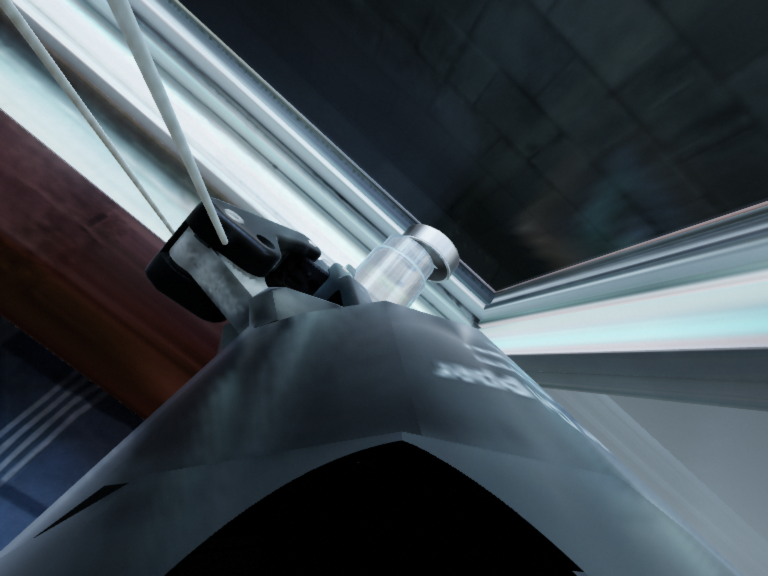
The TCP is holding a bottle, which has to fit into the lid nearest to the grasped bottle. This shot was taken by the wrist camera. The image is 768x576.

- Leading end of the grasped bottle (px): x=409, y=255
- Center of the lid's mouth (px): x=421, y=260
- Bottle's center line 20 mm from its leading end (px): x=392, y=276
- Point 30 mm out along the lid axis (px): x=396, y=292
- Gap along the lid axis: 3 mm
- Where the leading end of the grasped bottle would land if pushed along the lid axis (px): x=412, y=252
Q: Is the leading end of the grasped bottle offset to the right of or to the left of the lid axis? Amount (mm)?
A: 9 mm left
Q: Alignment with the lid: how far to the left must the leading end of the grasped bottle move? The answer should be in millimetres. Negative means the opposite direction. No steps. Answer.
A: -9
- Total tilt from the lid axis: 1 degree
